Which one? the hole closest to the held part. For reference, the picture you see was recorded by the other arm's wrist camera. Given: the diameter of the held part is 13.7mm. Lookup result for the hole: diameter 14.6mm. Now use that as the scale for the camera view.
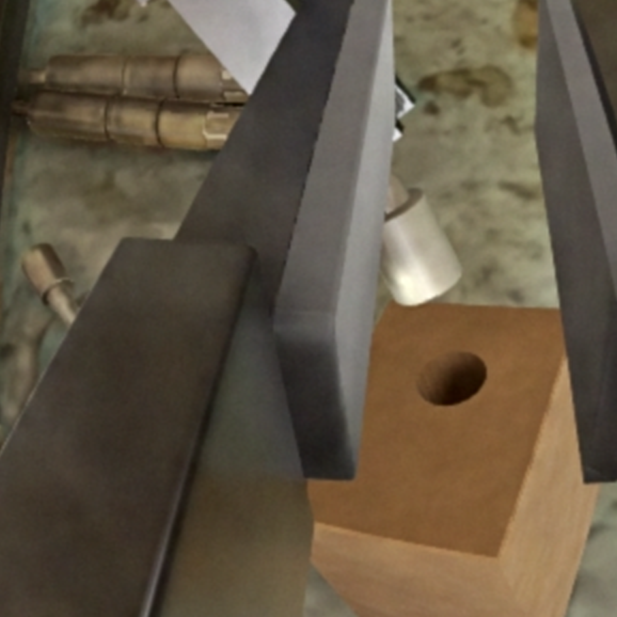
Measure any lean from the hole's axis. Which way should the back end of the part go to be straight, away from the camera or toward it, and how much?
Toward the camera, 18 degrees.
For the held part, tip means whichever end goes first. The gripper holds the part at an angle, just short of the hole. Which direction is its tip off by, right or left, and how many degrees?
Right, 6 degrees
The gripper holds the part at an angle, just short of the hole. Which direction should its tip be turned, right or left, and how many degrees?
Left, 6 degrees
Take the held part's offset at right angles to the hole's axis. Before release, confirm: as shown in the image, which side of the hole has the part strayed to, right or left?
Right
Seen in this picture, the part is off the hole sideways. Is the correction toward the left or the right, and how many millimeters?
Toward the left, 2.8 mm
